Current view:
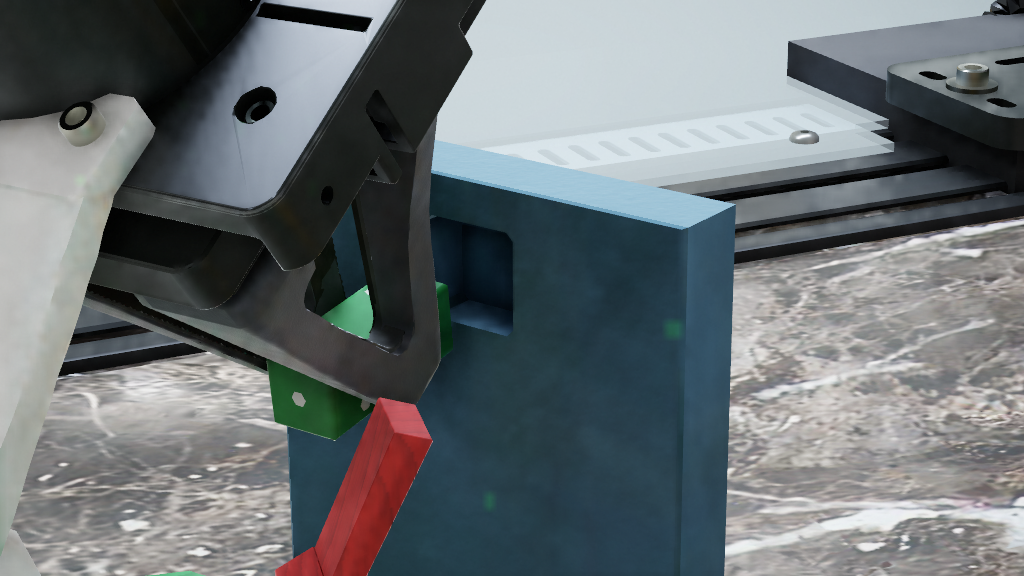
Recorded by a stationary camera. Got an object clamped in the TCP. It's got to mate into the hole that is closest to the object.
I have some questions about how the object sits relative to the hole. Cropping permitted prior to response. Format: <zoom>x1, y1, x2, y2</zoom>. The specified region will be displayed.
<zoom>210, 110, 590, 490</zoom>
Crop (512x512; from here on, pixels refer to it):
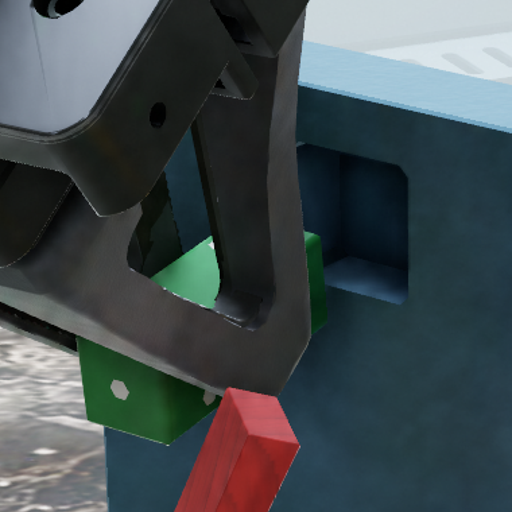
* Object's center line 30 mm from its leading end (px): (148, 368)
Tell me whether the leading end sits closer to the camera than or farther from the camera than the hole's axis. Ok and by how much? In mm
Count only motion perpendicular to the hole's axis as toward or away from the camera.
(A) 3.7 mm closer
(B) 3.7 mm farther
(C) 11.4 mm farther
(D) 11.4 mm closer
C
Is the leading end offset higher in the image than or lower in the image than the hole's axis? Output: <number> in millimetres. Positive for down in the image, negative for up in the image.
1.9
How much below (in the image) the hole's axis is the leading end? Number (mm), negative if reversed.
1.9
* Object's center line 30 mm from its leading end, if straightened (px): (135, 337)
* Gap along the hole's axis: 2.7 mm
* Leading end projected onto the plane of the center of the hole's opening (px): (298, 262)
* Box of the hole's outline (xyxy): [290, 139, 408, 307]
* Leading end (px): (285, 268)
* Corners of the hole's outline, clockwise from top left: (290, 139), (407, 167), (408, 307), (293, 275)
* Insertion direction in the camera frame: [0.60, -0.28, 0.75]
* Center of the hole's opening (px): (349, 222)
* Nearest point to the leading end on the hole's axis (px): (336, 228)
